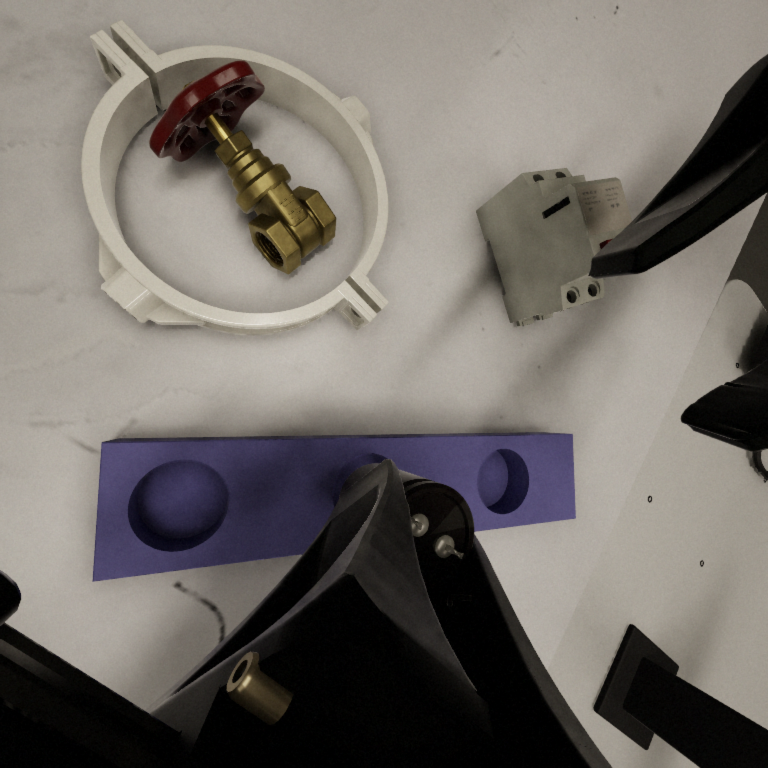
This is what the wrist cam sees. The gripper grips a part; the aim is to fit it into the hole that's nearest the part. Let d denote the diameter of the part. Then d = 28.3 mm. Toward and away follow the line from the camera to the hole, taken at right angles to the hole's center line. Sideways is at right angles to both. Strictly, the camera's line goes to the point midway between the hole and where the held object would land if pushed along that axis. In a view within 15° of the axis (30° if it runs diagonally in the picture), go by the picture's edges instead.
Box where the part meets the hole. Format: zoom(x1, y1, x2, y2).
zoom(260, 420, 500, 660)
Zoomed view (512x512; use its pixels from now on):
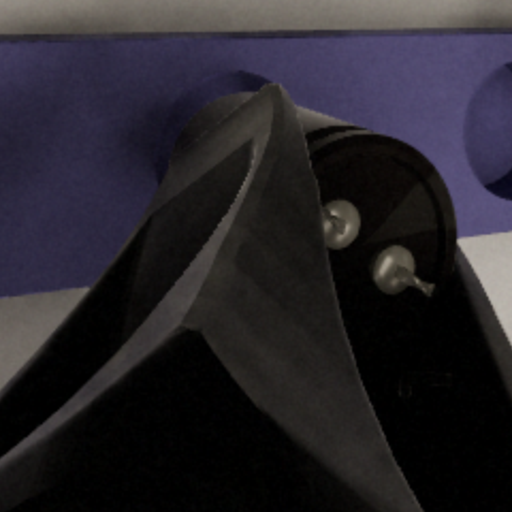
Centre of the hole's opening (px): (232, 151)
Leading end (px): (240, 169)
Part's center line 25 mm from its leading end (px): (293, 202)
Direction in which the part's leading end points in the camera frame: [-0.36, 0.08, 0.93]
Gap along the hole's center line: 15.1 mm
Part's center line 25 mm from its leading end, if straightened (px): (297, 201)
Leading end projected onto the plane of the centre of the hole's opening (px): (214, 154)
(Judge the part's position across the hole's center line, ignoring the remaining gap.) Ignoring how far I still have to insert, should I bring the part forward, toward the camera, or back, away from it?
I should bring it back.
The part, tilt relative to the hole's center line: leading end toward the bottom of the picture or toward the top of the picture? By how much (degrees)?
1° up
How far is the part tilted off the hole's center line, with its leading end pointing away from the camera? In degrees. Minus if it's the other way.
1
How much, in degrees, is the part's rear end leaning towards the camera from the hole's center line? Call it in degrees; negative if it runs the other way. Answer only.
1
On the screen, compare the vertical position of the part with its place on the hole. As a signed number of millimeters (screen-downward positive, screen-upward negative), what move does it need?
-2.1 mm
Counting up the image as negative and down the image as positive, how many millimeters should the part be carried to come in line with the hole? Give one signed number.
-2.1 mm
